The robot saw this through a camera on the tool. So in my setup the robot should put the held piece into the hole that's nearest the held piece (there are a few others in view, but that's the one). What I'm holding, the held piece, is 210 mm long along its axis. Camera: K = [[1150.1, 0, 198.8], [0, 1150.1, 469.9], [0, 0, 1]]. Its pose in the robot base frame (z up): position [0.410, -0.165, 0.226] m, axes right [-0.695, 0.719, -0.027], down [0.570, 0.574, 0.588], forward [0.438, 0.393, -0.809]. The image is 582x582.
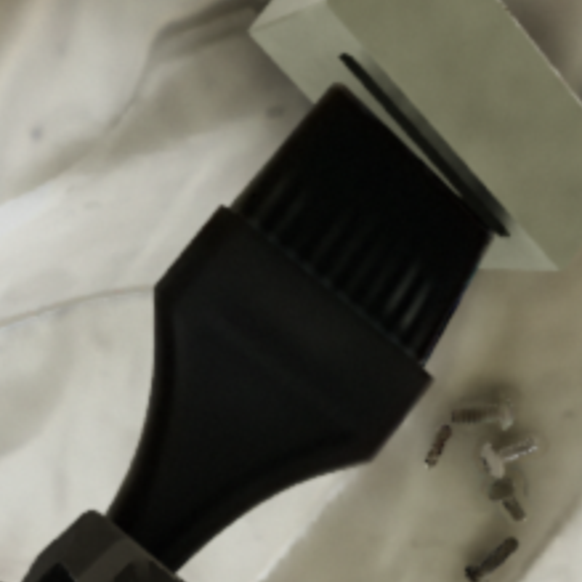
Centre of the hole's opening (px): (427, 150)
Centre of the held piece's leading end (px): (421, 159)
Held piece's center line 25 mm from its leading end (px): (335, 276)
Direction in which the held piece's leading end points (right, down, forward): [0.59, -0.81, 0.00]
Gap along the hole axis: 2.0 mm
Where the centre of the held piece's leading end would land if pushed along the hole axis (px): (427, 150)
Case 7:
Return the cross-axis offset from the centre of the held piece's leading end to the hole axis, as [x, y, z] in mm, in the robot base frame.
[-0.1, -0.2, 0.1]
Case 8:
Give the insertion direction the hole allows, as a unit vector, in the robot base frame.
[-0.82, 0.01, -0.57]
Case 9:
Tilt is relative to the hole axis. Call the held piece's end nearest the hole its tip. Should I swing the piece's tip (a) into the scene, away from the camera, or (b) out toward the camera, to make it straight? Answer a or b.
a
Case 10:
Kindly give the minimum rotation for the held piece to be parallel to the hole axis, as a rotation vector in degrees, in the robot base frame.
[2, -5, -2]
